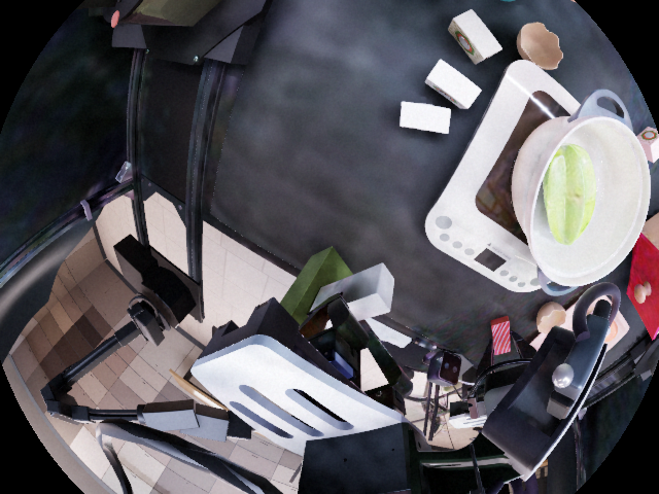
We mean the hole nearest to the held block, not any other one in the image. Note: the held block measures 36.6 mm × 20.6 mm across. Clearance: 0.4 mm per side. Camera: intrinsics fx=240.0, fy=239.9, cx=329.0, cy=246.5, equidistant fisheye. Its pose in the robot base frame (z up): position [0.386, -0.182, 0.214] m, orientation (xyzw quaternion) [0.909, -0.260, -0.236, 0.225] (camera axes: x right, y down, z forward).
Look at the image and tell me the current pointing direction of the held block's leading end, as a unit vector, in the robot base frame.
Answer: [-1.00, -0.01, 0.02]

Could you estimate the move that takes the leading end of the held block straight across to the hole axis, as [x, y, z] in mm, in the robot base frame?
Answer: [0.0, 0.0, -2.1]

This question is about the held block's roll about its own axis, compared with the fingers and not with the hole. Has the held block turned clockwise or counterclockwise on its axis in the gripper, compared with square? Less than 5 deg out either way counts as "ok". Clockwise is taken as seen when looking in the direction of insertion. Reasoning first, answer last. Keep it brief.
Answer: Across its leading end, its midline runs from (313, 300) to (327, 315)
Square in the fingers, that would run from (314, 300) to (327, 315)
So it's rolled about 2° counterclockwise
Final answer: ok
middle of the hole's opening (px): (320, 307)
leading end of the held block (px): (320, 308)
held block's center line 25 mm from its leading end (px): (342, 301)
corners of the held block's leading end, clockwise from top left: (320, 287), (333, 301), (321, 330), (306, 315)
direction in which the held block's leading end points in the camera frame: [-0.75, 0.39, 0.53]
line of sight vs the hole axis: 50 deg
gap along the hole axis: 1.0 mm
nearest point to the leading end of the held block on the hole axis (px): (321, 306)
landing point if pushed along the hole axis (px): (320, 308)
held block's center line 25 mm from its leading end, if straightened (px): (342, 302)
